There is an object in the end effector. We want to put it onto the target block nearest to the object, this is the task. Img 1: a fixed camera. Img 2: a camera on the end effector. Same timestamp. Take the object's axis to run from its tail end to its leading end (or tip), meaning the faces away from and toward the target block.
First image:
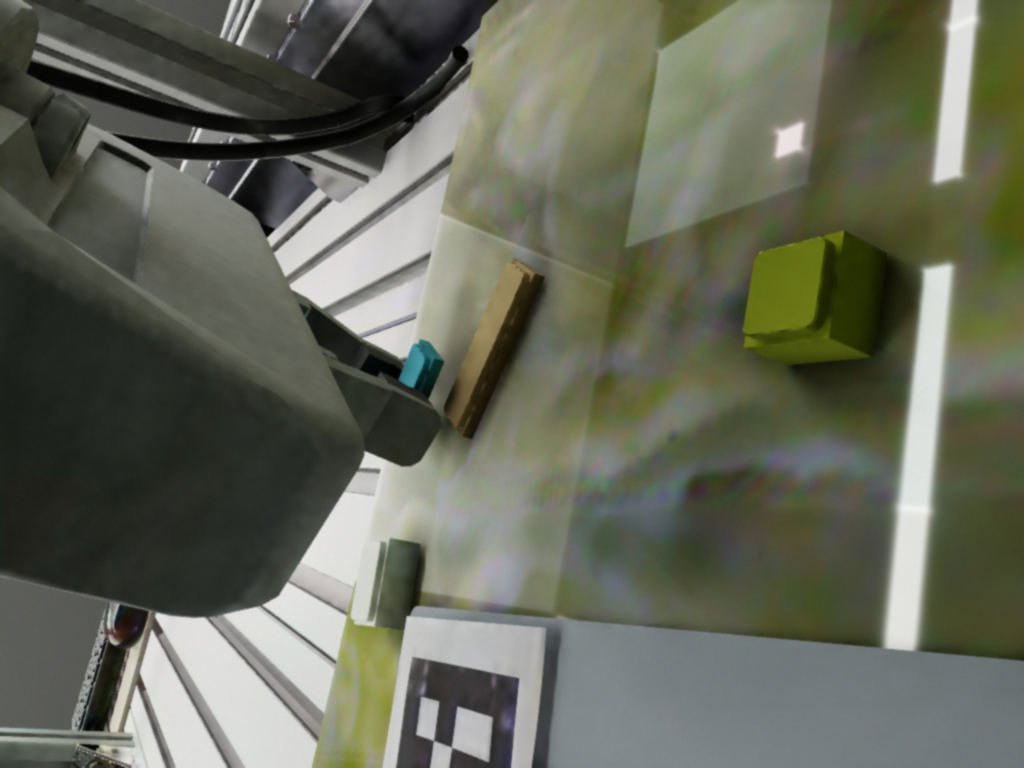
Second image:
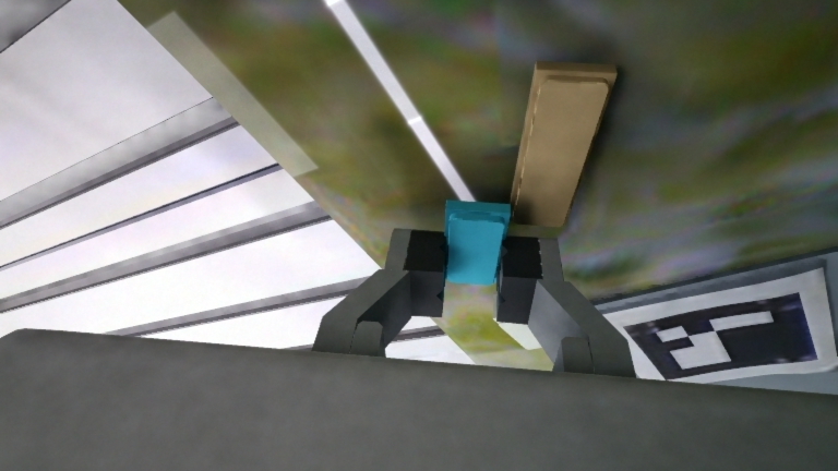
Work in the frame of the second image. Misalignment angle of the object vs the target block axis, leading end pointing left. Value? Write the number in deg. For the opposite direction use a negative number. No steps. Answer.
1

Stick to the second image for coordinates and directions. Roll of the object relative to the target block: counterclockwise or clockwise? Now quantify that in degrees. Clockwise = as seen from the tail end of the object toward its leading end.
0°

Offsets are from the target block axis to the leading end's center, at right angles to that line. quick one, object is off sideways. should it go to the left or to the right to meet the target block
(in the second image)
to the right

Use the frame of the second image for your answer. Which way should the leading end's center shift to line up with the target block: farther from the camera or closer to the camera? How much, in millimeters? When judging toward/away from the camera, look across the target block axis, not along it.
23 mm closer

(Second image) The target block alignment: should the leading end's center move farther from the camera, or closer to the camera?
closer

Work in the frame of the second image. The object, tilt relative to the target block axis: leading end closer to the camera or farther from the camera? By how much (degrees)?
1° closer

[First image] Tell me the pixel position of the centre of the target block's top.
(481,344)

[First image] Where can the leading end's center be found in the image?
(416,400)

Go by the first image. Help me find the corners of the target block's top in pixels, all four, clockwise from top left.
(506,259), (525,272), (456,430), (441,409)

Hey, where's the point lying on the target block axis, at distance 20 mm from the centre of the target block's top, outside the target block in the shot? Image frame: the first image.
(414,322)

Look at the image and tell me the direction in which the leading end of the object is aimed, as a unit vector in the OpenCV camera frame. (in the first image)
[0.85, 0.25, 0.47]

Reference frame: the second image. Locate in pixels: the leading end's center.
(473,239)

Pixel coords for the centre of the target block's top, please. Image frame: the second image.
(553,165)

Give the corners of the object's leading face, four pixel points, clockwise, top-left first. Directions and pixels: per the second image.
(446,199), (510,203), (496,273), (443,269)

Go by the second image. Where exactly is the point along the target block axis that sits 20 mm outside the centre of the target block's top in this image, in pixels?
(558,232)

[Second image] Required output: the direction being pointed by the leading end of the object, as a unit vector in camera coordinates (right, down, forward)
[0.10, -0.80, 0.60]

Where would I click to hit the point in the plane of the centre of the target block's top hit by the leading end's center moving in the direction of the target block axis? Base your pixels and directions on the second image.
(474,228)

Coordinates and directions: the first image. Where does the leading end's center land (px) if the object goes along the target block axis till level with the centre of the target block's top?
(429,403)
